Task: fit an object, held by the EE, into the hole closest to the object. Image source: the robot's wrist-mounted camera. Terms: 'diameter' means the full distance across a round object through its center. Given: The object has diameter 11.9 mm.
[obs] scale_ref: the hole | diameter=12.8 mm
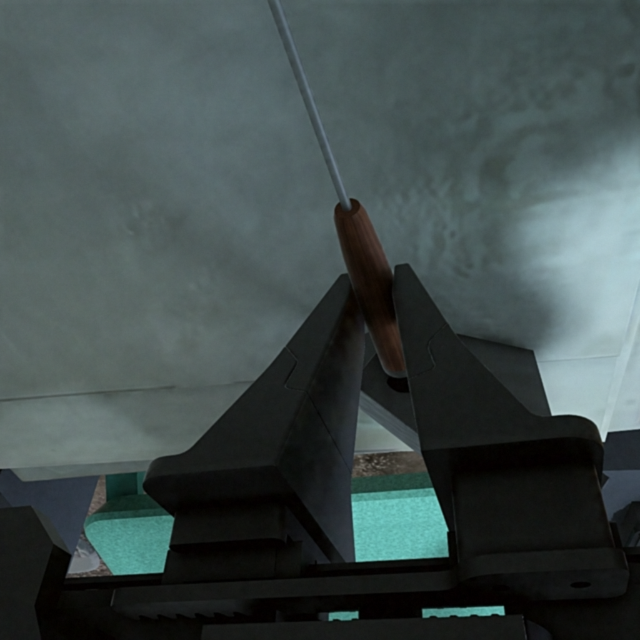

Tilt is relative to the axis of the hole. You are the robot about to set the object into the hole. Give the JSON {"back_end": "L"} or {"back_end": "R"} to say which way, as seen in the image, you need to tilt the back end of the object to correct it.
{"back_end": "R"}

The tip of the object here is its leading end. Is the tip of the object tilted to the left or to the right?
The tip is tilted to the right.

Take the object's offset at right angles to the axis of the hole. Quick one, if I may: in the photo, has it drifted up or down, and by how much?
Up, 1 mm

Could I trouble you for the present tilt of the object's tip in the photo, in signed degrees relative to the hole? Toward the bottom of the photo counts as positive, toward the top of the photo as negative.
+16°

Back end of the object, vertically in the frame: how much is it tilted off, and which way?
16°, up

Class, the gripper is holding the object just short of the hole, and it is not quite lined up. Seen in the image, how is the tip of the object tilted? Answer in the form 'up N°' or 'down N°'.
down 16°
